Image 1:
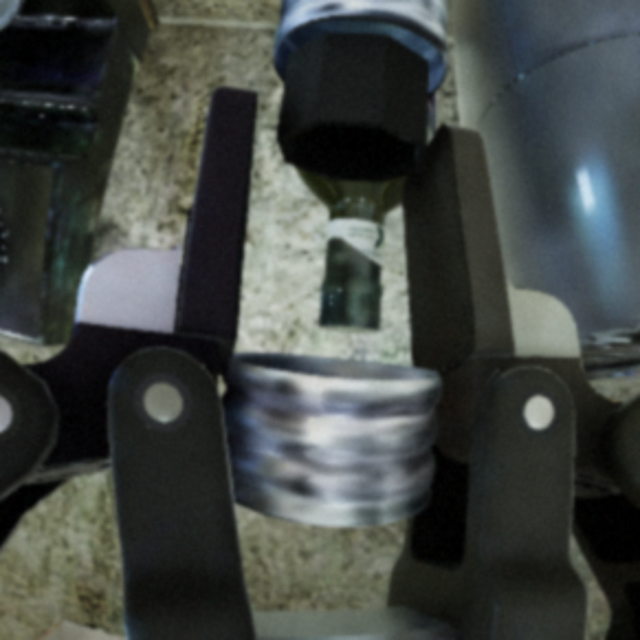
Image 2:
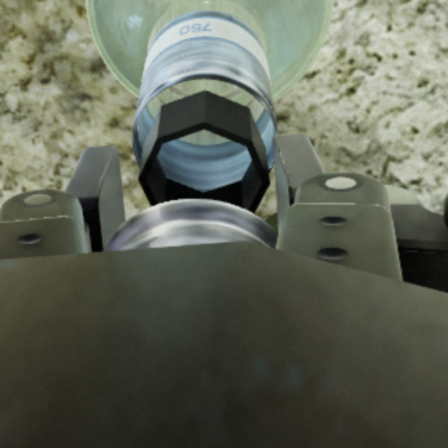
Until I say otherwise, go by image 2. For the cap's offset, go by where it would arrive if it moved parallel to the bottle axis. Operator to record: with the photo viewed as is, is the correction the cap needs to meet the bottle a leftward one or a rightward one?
Rightward
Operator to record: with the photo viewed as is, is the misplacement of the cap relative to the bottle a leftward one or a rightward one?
Leftward
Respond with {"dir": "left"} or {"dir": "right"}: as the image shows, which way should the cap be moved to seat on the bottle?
{"dir": "right"}
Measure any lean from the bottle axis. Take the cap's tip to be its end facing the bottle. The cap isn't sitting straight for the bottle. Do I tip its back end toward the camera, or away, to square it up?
Toward
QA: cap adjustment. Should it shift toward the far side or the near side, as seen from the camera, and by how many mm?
Far side, 1.7 mm
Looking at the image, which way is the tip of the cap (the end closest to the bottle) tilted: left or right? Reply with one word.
left
